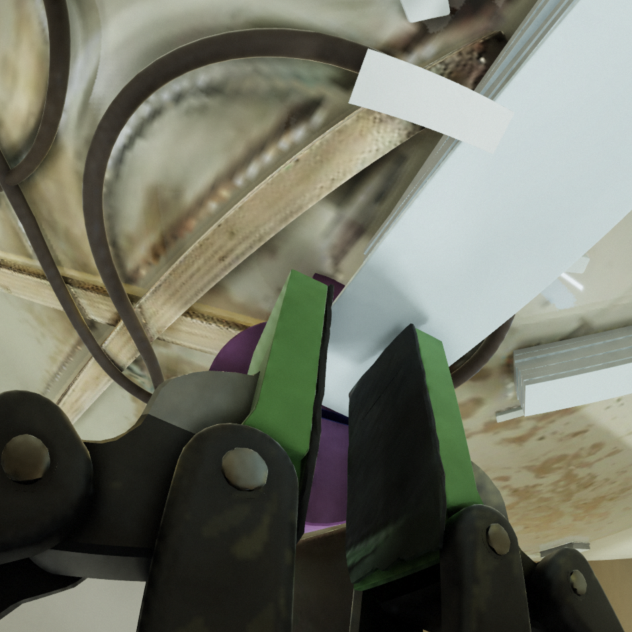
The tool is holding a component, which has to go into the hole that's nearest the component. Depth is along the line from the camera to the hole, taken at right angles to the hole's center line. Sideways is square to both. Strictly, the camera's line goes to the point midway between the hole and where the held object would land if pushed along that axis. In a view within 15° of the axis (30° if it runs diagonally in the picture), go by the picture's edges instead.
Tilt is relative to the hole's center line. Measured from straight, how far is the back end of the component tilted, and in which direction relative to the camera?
4.4°, away from the camera
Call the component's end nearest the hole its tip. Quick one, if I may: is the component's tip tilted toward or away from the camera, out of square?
Toward
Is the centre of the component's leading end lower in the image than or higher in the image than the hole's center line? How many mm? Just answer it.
0 mm
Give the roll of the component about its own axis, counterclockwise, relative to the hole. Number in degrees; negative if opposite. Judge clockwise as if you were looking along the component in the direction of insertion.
-8.0
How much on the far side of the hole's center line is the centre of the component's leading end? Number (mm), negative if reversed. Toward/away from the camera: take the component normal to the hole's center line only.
+2
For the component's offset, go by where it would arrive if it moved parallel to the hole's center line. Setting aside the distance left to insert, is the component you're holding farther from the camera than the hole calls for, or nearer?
Farther
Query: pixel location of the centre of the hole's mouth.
[316, 411]
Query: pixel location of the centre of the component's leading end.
[323, 403]
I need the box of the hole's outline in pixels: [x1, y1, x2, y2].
[263, 391, 364, 429]
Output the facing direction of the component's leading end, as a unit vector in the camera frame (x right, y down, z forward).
[-0.48, 0.56, 0.67]
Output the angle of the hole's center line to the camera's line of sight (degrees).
34.6
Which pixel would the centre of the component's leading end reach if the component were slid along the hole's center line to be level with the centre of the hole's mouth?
[320, 406]
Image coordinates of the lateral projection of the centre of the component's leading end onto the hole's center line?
[319, 408]
